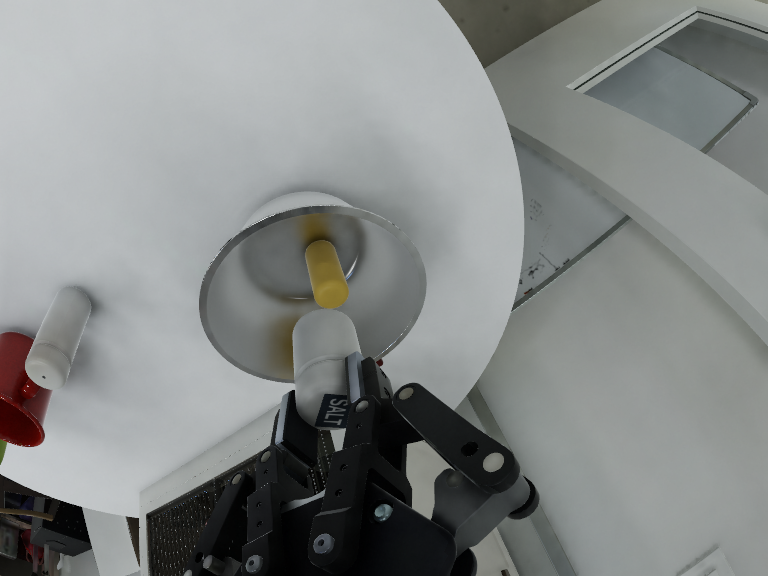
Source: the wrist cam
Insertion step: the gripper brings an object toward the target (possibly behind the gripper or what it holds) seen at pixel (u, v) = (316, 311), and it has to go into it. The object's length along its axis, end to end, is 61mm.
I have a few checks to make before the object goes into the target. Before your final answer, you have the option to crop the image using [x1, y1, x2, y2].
[90, 100, 540, 550]
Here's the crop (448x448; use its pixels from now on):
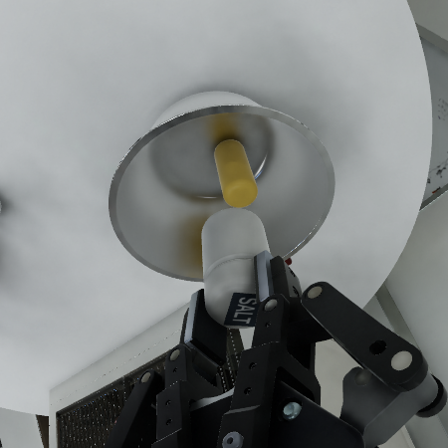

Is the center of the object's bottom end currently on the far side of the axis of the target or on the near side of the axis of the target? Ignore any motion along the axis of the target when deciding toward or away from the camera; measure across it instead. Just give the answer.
near side

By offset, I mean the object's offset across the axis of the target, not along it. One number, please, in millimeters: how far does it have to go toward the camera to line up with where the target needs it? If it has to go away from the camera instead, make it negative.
-6.9 mm

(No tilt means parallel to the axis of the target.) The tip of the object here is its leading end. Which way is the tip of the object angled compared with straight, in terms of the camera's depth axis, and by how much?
Away from the camera, 7°

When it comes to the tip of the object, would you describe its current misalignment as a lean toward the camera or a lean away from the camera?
Away

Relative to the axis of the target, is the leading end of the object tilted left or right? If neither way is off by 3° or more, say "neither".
right

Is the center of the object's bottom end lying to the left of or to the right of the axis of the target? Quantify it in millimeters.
right, 1.4 mm

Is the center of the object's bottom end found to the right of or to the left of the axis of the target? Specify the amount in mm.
right, 1.4 mm

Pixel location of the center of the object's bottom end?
[232, 231]

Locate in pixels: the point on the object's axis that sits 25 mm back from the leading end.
[236, 260]

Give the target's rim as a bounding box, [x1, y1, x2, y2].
[116, 113, 327, 278]

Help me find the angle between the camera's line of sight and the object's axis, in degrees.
39°

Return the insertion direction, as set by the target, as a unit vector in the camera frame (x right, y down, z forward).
[-0.28, -0.62, 0.74]

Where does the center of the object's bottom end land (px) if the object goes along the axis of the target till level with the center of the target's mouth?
[225, 202]

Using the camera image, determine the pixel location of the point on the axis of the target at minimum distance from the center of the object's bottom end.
[232, 239]

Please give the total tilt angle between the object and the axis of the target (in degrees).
8°
